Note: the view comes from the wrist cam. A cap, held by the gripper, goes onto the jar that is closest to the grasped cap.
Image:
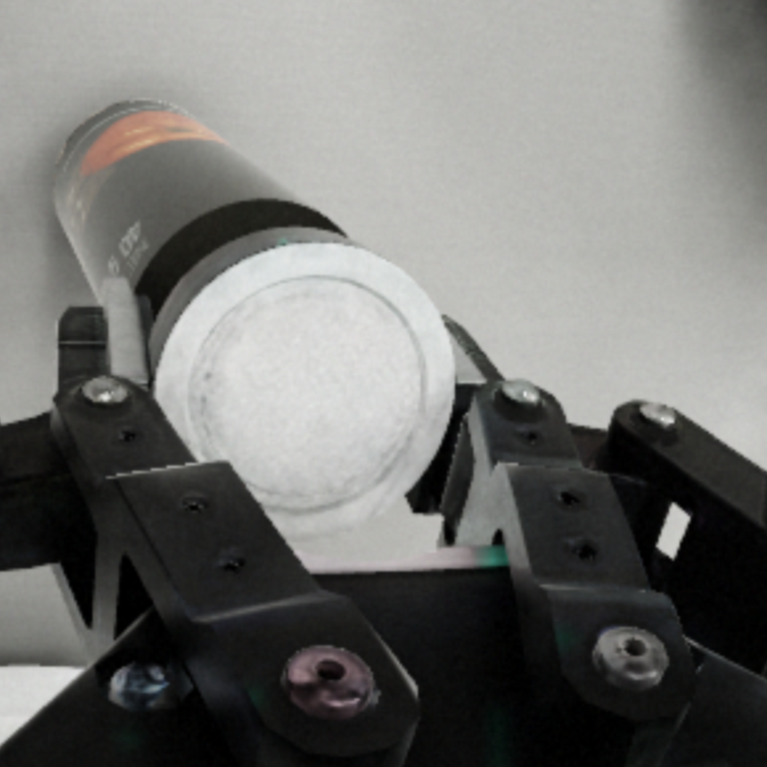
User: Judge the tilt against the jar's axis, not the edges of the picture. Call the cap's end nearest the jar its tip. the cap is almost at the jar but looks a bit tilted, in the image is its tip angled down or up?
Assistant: its tip is angled down.
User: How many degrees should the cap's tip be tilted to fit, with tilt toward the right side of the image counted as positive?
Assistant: -7°
